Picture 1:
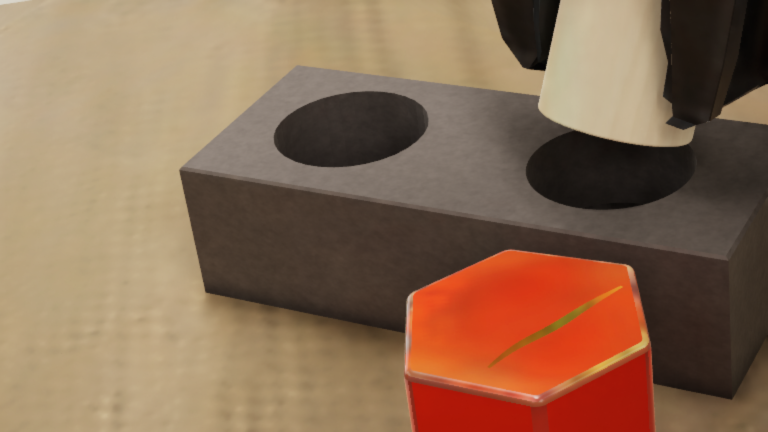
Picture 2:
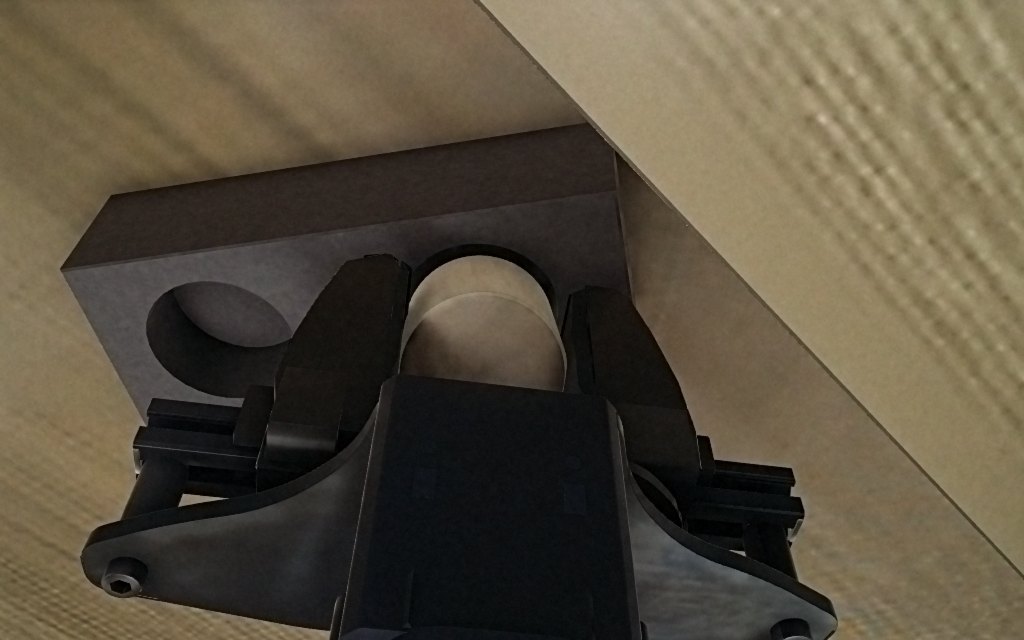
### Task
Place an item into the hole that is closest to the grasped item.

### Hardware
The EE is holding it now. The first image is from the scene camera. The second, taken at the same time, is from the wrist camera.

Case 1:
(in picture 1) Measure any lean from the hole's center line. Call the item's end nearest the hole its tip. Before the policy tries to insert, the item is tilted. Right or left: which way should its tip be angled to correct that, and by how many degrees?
Right, 16 degrees

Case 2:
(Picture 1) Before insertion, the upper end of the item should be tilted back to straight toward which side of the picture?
Left

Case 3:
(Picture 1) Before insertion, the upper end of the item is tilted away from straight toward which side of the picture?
Right

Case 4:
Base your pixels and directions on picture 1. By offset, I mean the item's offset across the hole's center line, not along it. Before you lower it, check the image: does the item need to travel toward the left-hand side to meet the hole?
Yes

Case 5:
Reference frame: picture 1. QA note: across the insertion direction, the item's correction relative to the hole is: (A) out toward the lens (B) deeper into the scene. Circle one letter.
A

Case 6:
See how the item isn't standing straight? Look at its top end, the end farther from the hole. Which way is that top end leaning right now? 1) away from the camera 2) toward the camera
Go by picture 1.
1
